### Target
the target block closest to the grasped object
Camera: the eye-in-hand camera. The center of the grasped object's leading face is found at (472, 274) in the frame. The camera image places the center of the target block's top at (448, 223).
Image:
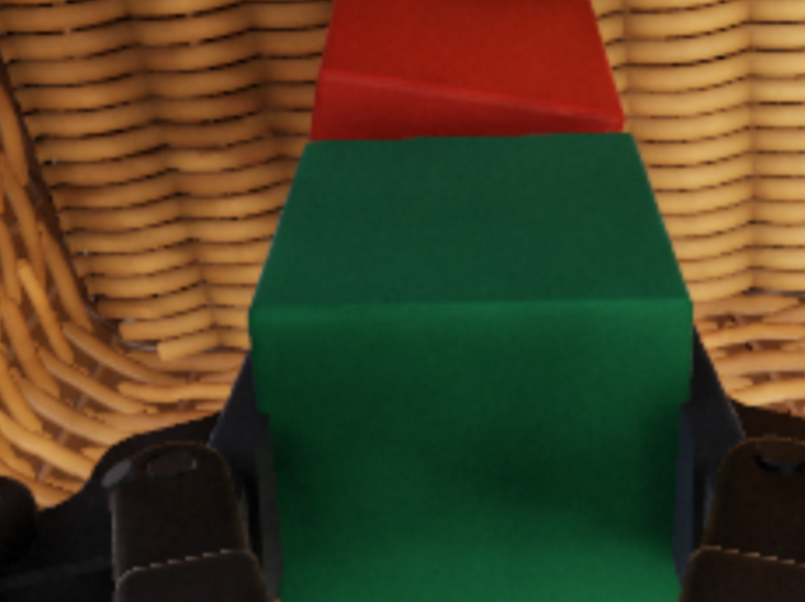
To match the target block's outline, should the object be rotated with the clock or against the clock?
with
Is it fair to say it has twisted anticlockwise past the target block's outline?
Yes
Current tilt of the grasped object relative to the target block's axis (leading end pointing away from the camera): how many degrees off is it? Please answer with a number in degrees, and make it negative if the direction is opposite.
+7
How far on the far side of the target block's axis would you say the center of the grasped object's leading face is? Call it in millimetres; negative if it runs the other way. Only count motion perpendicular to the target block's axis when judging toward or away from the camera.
+2
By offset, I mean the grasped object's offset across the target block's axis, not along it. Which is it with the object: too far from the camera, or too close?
Too far from the camera, 2 mm.
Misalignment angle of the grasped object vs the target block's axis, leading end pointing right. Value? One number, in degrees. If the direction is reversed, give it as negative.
+1
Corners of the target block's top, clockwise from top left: (316, 70), (629, 115), (563, 358), (284, 321)
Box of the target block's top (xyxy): [284, 70, 629, 358]
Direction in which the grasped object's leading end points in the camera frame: [0.03, -0.34, 0.94]
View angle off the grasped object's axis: 30°
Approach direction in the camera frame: [0.00, -0.45, 0.89]
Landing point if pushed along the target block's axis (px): (471, 235)
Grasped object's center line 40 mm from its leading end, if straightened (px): (481, 464)
